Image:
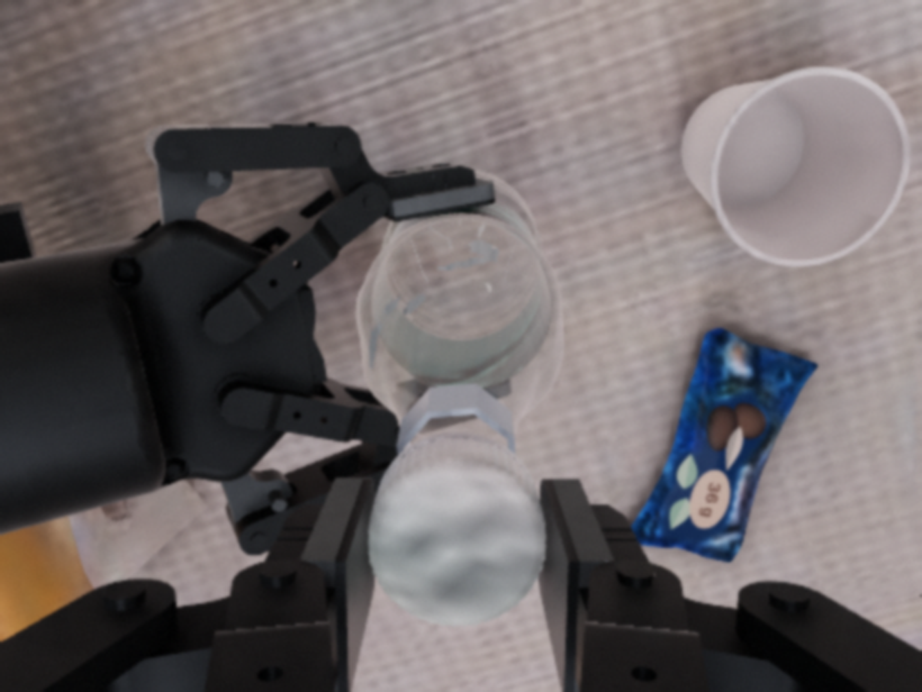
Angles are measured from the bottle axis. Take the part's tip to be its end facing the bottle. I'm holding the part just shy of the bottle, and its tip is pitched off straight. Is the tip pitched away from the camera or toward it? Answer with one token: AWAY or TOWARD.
AWAY
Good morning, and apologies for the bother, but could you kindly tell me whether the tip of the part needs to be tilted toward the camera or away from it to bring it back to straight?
Toward
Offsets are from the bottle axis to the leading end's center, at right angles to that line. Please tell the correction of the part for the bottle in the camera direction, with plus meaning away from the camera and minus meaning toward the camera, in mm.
-2 mm
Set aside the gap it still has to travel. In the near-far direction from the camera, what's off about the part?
It's too far from the camera.
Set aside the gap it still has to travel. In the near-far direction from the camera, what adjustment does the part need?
Move it nearer the camera.
